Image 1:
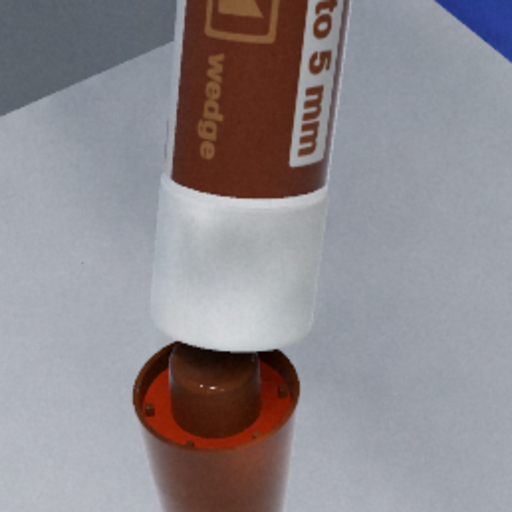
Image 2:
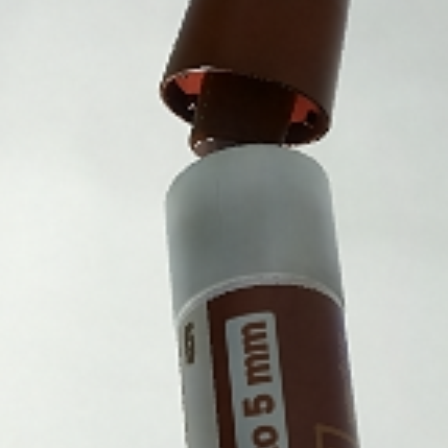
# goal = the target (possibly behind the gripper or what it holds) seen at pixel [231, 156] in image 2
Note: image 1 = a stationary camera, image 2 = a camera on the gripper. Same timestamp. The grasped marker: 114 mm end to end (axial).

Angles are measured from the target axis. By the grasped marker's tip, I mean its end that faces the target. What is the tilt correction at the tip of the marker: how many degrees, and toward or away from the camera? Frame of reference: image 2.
17° toward the camera

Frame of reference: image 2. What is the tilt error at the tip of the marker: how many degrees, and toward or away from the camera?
17° away from the camera

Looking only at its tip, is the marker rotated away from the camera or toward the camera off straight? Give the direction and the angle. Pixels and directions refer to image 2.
Away from the camera, 17°

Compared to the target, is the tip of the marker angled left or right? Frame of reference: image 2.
Left.

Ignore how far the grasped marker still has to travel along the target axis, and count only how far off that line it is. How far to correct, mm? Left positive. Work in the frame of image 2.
2.5 mm

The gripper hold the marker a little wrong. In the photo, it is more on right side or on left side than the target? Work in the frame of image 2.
Right side

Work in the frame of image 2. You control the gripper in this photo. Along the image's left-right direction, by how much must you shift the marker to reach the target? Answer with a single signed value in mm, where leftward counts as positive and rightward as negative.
+2.5 mm
